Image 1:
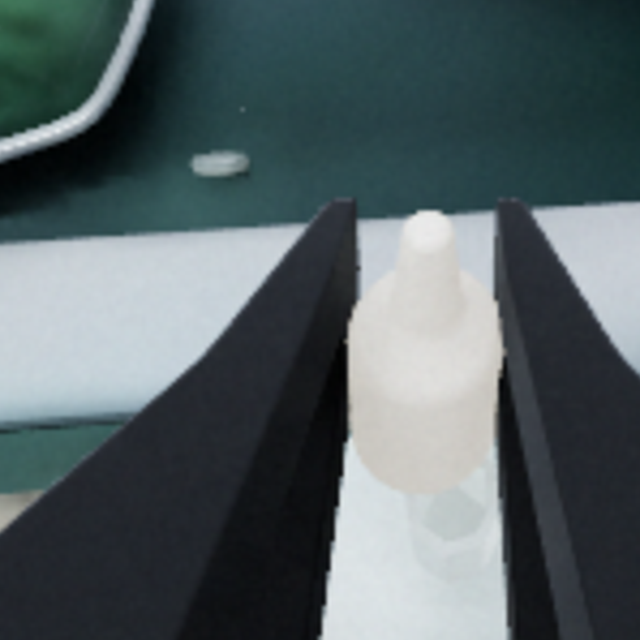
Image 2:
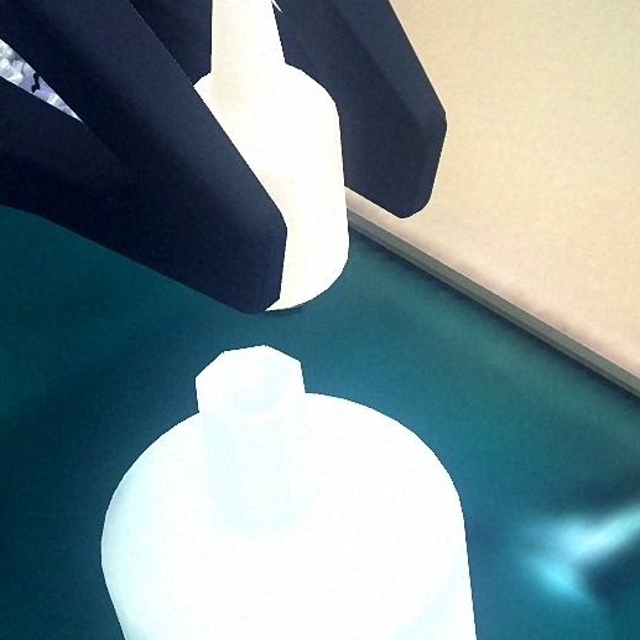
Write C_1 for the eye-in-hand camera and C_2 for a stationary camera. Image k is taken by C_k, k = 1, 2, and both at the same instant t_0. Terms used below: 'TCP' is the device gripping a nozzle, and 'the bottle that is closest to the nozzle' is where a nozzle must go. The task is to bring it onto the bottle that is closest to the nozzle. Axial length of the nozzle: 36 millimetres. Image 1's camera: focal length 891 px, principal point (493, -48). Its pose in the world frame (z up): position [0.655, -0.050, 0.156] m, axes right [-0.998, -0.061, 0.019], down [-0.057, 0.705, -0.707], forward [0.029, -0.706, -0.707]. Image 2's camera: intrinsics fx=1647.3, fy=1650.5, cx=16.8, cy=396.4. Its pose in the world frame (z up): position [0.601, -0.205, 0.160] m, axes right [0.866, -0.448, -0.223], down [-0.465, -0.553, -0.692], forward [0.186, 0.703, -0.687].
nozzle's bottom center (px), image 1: (424, 415)
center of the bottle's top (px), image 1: (452, 497)
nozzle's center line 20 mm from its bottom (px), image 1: (421, 319)
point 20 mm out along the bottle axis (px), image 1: (450, 448)
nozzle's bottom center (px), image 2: (266, 248)
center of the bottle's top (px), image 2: (250, 384)
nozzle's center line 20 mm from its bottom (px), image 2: (258, 109)
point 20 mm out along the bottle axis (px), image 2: (226, 254)
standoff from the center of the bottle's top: 20.9 mm
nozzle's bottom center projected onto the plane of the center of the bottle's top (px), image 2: (288, 385)
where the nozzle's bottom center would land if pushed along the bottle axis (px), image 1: (430, 469)
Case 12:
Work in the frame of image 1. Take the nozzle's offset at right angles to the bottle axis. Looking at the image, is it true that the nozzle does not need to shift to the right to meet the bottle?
No
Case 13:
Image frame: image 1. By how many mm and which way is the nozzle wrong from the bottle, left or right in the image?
3.1 mm left
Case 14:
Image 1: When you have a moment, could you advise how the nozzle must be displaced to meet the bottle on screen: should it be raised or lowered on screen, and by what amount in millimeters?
Lowered, 3.2 mm
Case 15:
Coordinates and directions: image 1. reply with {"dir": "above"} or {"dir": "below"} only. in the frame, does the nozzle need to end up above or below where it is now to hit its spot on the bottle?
{"dir": "below"}
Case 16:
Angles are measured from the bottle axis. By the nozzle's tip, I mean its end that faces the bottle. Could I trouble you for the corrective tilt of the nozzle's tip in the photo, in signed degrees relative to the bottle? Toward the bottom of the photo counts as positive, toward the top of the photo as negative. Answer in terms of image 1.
-8°
